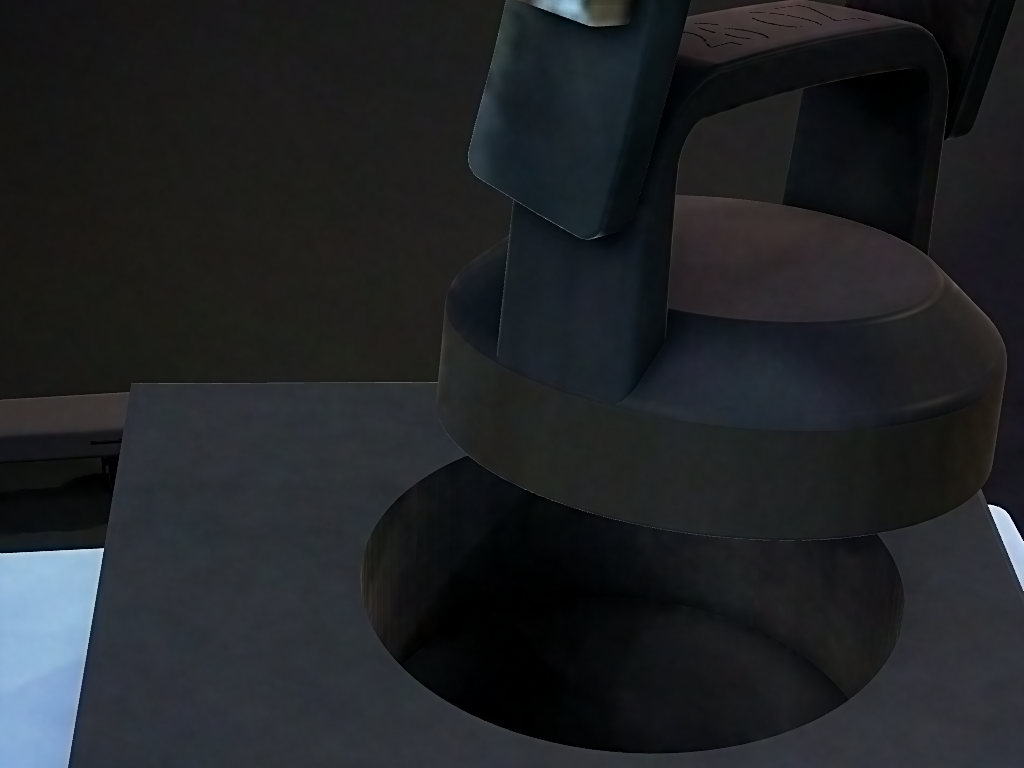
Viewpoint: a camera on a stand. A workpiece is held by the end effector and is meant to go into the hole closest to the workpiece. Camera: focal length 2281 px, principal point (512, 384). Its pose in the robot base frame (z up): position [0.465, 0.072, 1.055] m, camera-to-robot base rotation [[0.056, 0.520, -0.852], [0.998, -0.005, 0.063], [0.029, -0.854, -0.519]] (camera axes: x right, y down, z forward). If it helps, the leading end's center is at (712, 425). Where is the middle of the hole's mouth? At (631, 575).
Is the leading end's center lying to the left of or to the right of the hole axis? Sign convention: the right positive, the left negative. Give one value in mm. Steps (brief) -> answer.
Leading end at (712, 425), hole at (631, 575)
Gap along the axis ≈ 31.3 mm
Pushed straight in, it lands at (695, 608)
Its miss has a component of 66.6 px to the right
Scale that way ≈ 6.89 px/mm
Offset = 66.6 / 6.89 = 9.7 mm
=> 9.7

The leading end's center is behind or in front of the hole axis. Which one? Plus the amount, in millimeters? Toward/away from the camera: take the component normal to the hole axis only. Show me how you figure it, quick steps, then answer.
Leading end at (712, 425), hole at (631, 575)
Gap along the axis ≈ 31.3 mm
Pushed straight in, it lands at (695, 608)
Its miss has a component of 27.3 px toward the viewer
Scale that way ≈ 4.08 px/mm
Offset = 27.3 / 4.08 = 6.7 mm
=> 6.7 mm in front

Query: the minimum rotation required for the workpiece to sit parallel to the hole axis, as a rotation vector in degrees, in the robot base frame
[3, 10, 0]

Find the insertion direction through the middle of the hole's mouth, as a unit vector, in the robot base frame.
[0.00, 0.00, -1.00]

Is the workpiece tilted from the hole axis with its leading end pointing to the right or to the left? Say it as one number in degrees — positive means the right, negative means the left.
-2

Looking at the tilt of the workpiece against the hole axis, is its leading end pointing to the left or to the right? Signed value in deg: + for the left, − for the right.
2

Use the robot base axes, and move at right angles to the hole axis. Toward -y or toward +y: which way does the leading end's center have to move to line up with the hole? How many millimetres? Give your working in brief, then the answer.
Move to the right ≈ -9.7 mm, along [0.16, 0.99, 0.00]
Move away from the viewer ≈ 6.7 mm, along [-0.99, 0.16, 0.00]
y: -9.7 × 0.99 + 6.7 × 0.16 = -8.5 mm
=> 8.5 mm -y

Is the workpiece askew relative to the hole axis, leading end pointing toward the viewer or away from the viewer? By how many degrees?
11° toward

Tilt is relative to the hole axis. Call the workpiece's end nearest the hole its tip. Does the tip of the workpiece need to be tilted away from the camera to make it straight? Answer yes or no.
yes

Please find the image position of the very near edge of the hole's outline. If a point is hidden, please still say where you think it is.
(614, 752)

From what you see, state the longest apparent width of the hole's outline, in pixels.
545

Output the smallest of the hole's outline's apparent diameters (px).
319

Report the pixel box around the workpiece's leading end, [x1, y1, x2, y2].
[436, 332, 992, 542]

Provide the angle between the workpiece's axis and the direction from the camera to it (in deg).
69
